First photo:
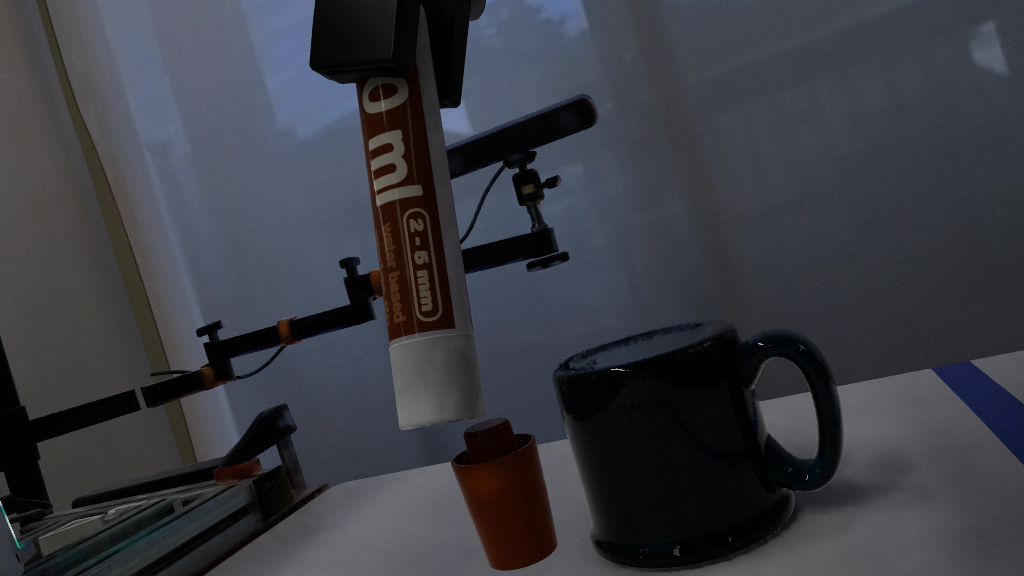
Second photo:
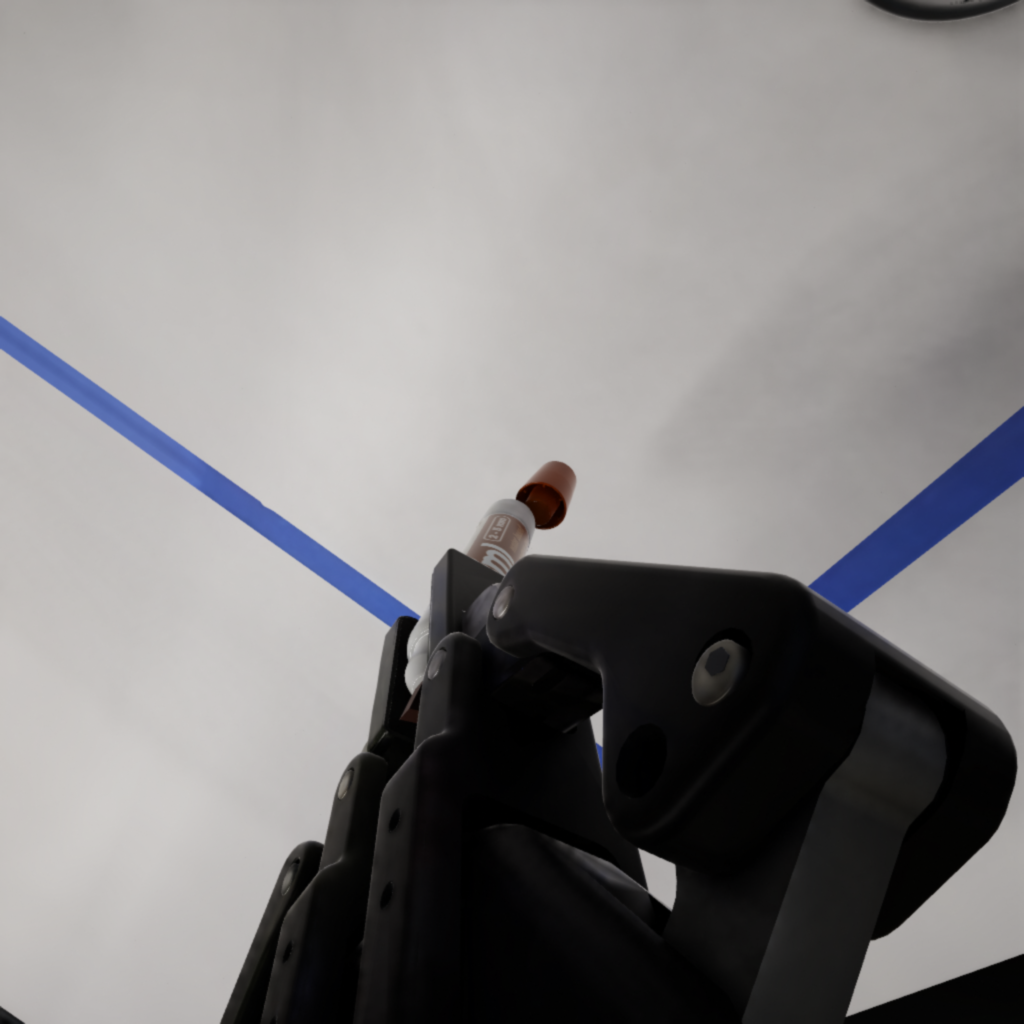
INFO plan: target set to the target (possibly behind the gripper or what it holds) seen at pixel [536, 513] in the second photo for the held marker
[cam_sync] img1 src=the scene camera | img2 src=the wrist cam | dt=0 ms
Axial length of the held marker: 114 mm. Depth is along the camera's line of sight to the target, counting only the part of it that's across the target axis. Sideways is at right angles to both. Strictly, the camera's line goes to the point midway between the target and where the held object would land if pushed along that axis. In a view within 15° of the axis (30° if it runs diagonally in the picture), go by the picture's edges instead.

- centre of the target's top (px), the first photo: (485, 424)
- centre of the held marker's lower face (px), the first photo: (443, 423)
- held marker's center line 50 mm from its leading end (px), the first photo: (410, 186)
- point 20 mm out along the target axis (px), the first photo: (457, 331)
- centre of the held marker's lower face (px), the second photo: (509, 523)
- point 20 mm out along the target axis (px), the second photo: (518, 542)
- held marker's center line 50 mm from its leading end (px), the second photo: (482, 580)
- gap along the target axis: 3.7 mm
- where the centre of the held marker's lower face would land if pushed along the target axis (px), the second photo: (512, 518)
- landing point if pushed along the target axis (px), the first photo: (449, 440)
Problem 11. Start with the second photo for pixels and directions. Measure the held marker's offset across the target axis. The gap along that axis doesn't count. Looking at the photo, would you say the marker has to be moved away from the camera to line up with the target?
No
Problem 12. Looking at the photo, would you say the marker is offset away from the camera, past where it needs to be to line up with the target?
Yes
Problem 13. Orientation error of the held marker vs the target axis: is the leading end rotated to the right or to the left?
left
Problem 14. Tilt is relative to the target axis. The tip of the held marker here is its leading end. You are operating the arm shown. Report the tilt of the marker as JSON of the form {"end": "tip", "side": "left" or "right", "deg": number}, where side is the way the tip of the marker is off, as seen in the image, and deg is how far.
{"end": "tip", "side": "left", "deg": 3}
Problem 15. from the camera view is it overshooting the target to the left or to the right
to the left
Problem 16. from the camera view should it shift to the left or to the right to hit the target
to the right
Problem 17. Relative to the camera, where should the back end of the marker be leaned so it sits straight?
Away from the camera
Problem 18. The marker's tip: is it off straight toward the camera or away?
Away, by 14°.
